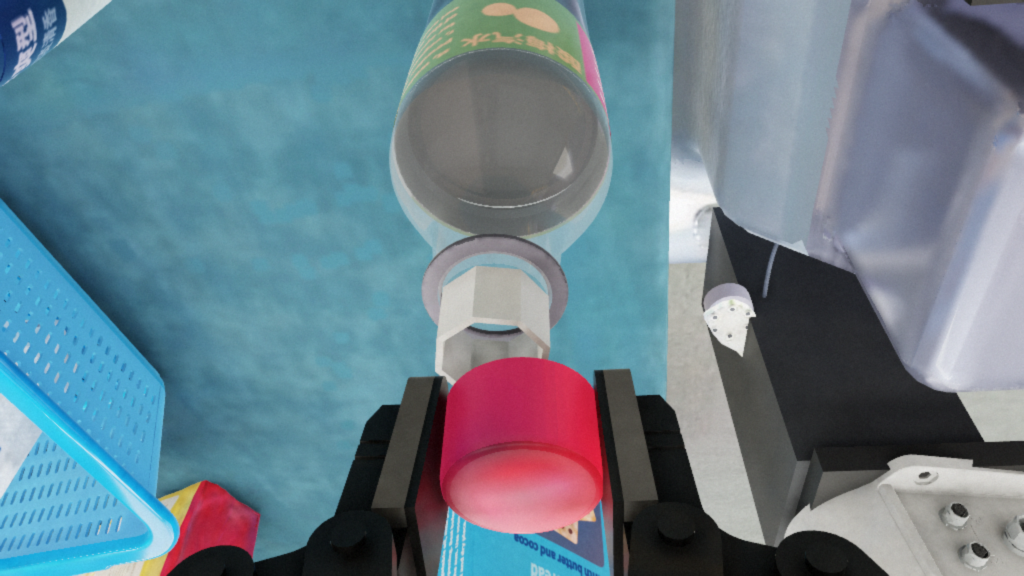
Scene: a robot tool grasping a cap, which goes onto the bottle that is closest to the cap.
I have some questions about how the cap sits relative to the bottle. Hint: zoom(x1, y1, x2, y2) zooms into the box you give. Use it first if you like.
zoom(360, 270, 620, 530)
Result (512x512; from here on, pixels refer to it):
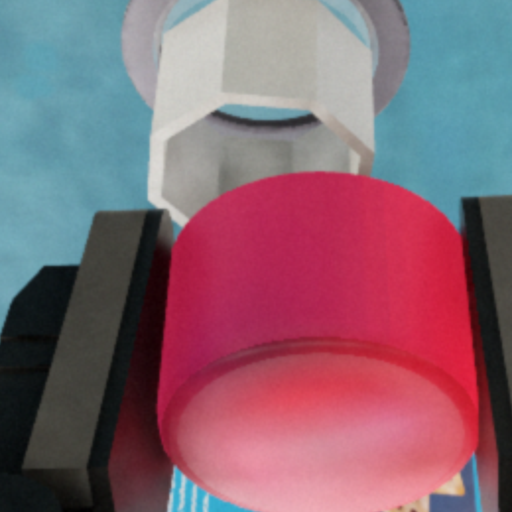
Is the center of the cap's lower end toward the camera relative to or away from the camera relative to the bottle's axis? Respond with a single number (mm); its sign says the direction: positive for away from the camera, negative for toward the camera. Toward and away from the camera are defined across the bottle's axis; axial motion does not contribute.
4
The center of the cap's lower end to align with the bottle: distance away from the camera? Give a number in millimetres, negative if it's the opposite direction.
-4
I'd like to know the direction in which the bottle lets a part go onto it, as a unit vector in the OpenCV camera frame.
[0.01, -0.65, 0.76]
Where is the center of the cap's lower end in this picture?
[318, 274]
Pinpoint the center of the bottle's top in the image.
[259, 177]
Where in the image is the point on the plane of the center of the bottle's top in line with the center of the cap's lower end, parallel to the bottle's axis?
[319, 202]
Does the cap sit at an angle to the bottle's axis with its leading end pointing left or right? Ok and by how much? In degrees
left, 0.7 degrees
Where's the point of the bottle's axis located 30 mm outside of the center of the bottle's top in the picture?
[248, 422]
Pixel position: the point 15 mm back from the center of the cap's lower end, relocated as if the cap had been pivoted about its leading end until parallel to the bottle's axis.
[318, 399]
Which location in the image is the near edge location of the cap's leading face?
[323, 171]
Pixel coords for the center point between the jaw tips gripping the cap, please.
[318, 318]
